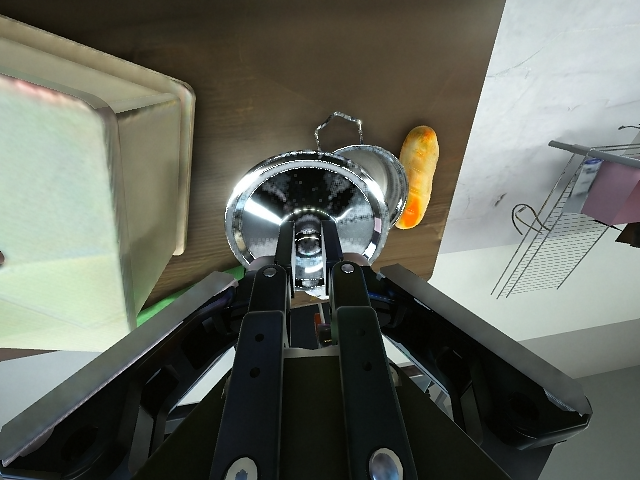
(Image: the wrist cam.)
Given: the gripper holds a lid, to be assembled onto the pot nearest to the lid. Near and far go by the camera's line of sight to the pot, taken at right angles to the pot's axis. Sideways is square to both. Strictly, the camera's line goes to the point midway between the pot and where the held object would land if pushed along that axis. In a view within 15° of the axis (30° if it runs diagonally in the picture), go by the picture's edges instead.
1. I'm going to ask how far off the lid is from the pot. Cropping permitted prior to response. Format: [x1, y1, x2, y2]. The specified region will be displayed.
[70, 20, 440, 390]
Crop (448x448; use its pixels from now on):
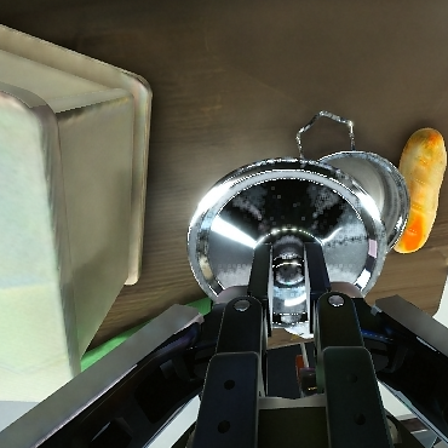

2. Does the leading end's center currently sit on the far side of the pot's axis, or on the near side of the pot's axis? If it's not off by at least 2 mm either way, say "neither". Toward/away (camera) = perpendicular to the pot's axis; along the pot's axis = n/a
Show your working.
Leading end at (289, 256), pot at (344, 222)
Gap along the axis ≈ 60.6 mm
Pushed straight on, it lands at (278, 208)
Its miss has a component of 39.0 px to the near side
Scale that way ≈ 1.27 px/mm
Offset = 39.0 / 1.27 = 30.7 mm
Answer: Near side

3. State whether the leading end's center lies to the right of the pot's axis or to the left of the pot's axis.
Left

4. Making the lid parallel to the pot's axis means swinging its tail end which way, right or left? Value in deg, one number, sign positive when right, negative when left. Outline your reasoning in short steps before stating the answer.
Leading end at (289, 256)
10 mm back along its center line: (289, 268)
If it were straight, that would be at (291, 268)
The difference has a component of 1.8 px left
At about 2.06 px/mm, that's 1.8 / 2.06 = 0.9 mm
Its tail end leans asin(0.9 / 10) = 5° that way, so its leading end points right
Answer: 5

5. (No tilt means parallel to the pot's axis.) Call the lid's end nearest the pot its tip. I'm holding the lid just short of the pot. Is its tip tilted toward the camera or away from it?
Away from the camera.
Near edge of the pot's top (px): (321, 157)
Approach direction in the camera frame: [-0.15, -0.57, 0.81]
